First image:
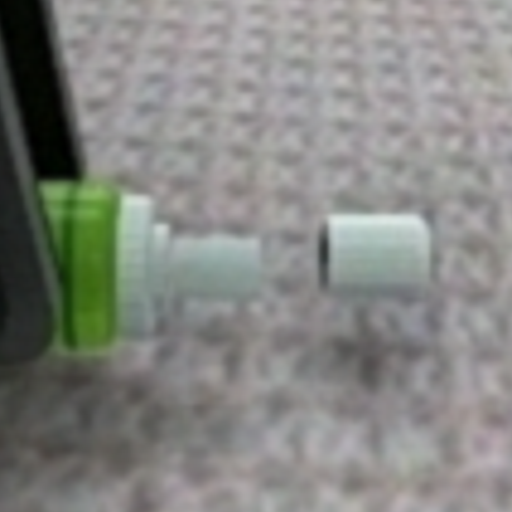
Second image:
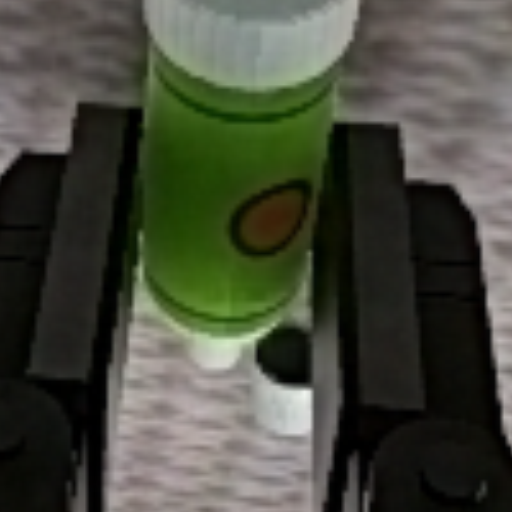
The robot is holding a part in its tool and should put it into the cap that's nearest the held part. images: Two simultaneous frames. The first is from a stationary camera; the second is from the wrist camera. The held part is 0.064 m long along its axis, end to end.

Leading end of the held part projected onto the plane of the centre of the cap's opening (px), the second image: (210, 381)
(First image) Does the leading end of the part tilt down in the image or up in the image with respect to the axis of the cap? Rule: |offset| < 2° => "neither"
neither
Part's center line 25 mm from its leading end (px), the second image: (227, 214)
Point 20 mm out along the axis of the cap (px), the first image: (145, 254)
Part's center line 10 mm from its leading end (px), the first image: (162, 269)
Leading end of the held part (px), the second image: (213, 346)
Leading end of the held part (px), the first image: (259, 270)
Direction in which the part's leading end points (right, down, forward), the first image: [1.00, 0.01, 0.01]
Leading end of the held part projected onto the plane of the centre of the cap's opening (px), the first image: (334, 270)
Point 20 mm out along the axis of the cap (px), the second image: (309, 259)
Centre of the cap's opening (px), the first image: (324, 256)
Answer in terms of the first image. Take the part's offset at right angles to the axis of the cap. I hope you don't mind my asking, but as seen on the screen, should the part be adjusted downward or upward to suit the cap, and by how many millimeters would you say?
Upward, 2 mm
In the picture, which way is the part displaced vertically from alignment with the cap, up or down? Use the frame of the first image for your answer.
Down
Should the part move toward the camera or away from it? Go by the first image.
away
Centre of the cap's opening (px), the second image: (294, 356)
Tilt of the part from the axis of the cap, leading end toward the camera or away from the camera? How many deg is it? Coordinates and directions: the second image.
0°
